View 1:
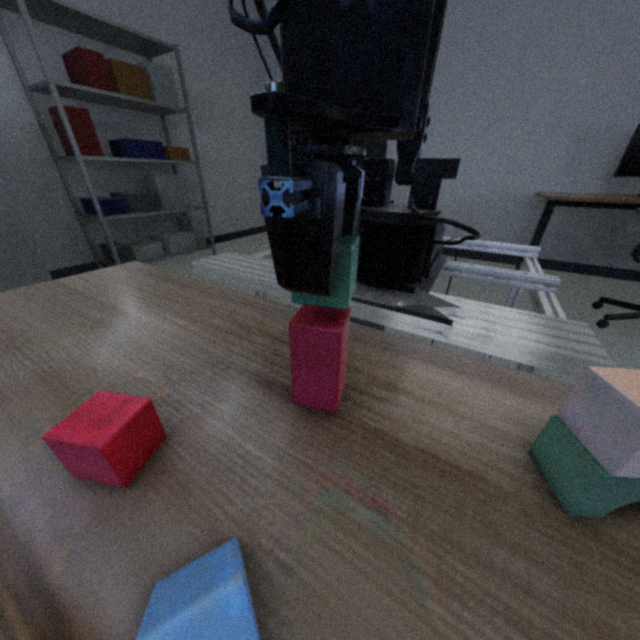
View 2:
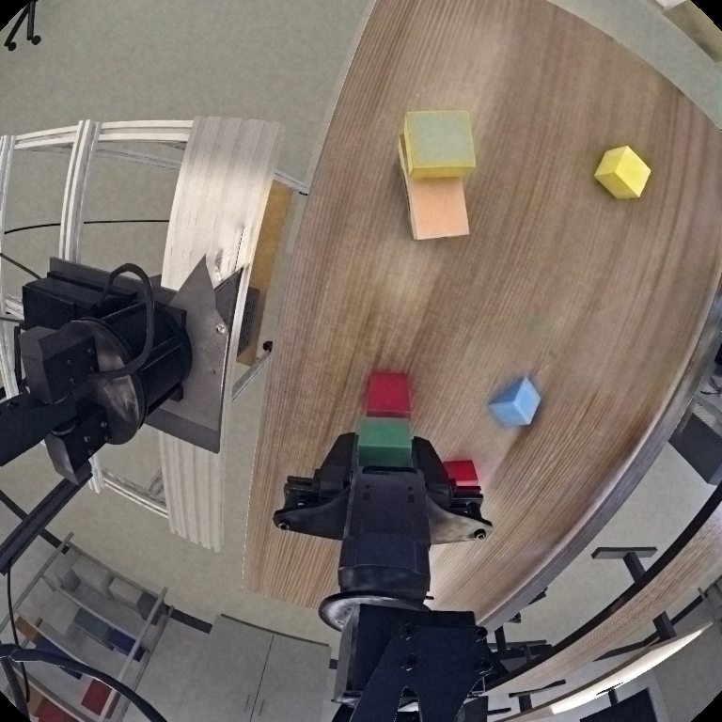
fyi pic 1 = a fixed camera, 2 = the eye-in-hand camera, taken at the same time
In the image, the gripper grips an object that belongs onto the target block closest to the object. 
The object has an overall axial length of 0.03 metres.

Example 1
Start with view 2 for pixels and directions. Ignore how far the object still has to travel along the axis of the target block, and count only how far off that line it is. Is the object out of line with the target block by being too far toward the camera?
Yes
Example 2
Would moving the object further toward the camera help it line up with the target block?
No
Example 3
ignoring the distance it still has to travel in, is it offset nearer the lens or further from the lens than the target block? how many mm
nearer the lens, 2 mm
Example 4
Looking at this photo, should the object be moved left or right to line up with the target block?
It should be moved right.
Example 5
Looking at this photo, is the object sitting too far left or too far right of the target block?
It's sitting too far left.
